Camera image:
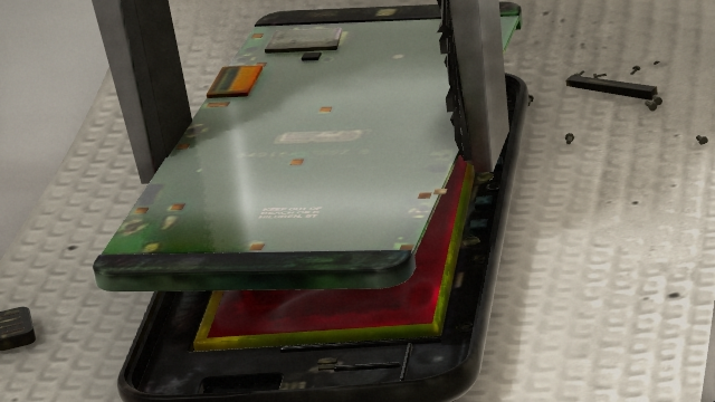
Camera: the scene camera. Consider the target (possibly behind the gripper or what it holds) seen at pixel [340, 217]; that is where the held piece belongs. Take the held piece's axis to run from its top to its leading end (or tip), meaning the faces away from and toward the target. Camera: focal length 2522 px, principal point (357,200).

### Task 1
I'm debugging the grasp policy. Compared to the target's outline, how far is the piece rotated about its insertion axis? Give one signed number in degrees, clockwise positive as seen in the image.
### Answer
5°
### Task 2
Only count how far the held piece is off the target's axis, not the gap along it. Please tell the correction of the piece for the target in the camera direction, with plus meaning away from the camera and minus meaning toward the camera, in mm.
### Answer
-12.3 mm
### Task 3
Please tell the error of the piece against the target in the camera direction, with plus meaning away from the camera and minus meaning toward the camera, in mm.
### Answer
+12.3 mm
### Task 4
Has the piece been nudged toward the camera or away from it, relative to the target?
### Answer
Away from it
